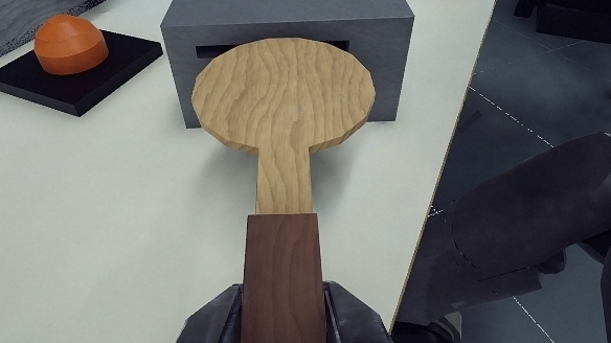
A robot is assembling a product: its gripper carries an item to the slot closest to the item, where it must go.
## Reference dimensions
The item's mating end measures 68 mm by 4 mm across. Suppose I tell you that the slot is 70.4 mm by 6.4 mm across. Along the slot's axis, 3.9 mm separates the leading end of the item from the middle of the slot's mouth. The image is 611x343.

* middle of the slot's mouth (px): (272, 49)
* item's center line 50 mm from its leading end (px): (283, 116)
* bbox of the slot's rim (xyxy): [195, 40, 349, 58]
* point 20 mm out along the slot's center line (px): (272, 72)
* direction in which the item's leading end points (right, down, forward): [-0.01, -0.70, 0.71]
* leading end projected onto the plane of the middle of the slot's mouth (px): (282, 37)
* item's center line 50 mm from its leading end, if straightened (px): (283, 110)
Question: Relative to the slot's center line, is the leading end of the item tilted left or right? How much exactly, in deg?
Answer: 0 deg
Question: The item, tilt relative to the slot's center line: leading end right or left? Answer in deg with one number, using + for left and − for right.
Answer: 0
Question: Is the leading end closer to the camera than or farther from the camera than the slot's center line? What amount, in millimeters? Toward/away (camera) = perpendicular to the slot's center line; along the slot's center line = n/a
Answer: closer, 6.0 mm
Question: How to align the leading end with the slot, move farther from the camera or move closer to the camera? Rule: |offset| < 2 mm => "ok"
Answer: farther
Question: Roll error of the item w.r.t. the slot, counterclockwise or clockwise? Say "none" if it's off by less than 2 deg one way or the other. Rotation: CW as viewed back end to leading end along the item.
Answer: none
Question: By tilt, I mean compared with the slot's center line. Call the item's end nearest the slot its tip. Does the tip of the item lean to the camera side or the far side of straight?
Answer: It leans to the camera side, by 3°.
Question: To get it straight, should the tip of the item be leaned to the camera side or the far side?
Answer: Lean it 3° to the far side.
